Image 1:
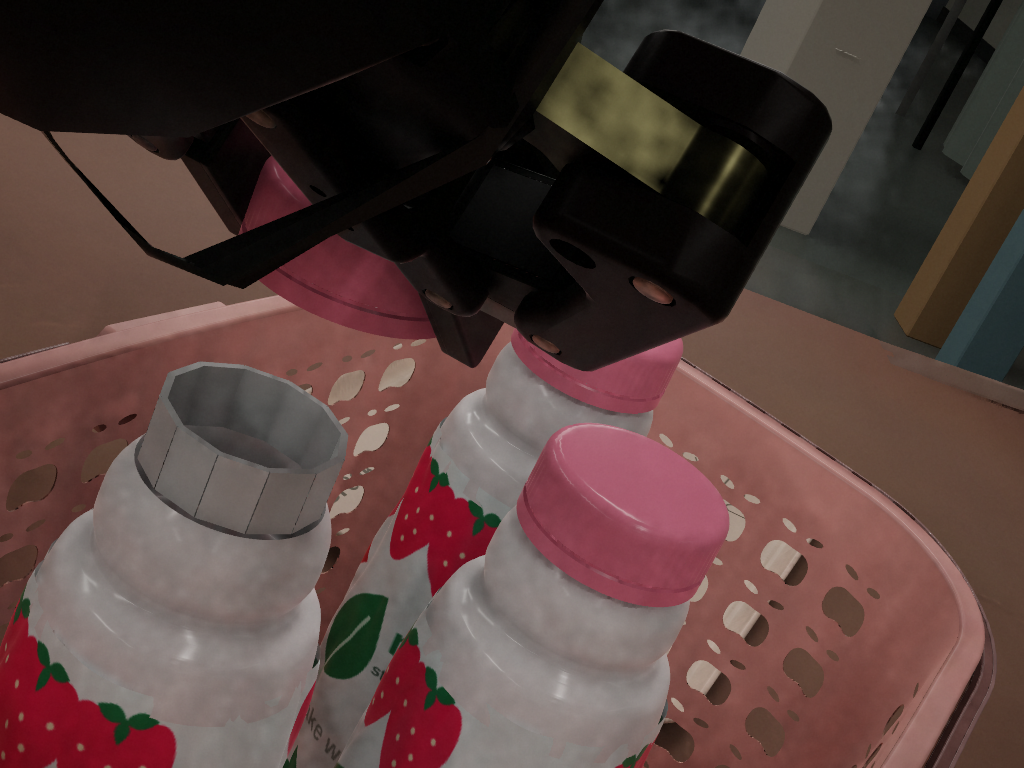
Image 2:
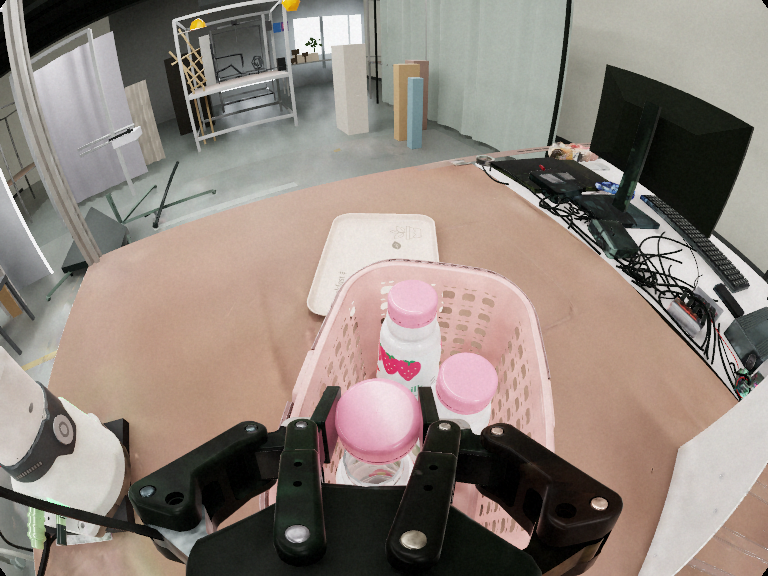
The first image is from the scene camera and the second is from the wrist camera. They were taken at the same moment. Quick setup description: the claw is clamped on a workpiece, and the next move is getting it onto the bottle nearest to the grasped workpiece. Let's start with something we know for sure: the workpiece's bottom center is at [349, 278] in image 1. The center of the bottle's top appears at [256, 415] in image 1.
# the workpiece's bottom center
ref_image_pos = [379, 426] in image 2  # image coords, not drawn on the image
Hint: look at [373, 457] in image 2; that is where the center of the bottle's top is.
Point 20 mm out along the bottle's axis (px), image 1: [293, 318]
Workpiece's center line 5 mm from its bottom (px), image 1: [359, 252]
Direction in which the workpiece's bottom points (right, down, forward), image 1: [-0.37, 0.84, 0.39]
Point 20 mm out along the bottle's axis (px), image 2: [371, 446]
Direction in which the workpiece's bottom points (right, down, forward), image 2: [0.04, 0.74, 0.68]
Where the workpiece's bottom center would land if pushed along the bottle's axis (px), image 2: [380, 445]
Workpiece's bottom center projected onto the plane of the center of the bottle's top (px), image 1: [295, 414]
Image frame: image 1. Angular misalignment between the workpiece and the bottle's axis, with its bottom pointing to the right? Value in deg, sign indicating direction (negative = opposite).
1
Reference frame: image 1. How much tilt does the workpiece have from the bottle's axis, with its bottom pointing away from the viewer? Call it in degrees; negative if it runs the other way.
-1
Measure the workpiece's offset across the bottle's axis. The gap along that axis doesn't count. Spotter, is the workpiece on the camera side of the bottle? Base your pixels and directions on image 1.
No
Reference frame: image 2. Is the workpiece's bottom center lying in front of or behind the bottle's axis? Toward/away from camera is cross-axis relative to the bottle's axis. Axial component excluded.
Behind
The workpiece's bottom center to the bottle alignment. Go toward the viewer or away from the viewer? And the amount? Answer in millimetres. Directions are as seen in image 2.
Toward, 6.9 mm
